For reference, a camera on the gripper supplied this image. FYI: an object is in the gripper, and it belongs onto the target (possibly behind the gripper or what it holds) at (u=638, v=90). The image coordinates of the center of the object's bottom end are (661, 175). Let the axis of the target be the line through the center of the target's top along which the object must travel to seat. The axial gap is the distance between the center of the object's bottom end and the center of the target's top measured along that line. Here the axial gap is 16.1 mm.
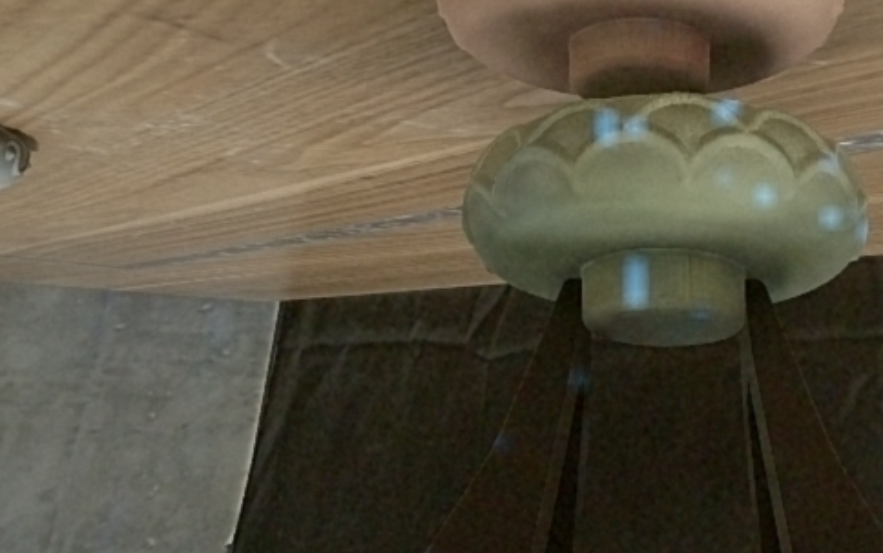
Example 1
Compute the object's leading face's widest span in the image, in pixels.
361 px
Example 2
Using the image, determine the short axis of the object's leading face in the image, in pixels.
152 px
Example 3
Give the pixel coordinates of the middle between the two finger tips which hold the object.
(663, 294)
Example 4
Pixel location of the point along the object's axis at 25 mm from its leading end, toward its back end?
(663, 320)
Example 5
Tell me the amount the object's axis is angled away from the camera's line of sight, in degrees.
66°
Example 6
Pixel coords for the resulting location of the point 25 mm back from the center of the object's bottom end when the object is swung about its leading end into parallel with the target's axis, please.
(663, 325)
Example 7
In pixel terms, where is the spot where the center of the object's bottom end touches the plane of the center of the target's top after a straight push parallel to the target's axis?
(660, 89)
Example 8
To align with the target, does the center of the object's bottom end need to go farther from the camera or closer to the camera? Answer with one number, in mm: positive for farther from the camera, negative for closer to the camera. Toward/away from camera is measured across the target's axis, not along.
0.6
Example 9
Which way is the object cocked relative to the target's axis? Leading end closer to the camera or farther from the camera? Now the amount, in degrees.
farther, 11°
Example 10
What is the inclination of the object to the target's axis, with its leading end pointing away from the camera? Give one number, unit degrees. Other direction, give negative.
11
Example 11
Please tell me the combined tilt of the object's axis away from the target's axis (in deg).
11°
